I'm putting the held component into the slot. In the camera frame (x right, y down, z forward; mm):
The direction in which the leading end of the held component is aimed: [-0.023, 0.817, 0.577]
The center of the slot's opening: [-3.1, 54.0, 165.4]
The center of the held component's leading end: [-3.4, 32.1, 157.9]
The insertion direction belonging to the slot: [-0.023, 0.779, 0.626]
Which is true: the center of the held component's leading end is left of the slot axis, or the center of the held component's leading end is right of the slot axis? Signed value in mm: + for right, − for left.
-0.8

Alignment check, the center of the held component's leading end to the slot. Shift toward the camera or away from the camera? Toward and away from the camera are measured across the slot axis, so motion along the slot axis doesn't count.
Toward

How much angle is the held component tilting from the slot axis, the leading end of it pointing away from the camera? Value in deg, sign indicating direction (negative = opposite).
-4
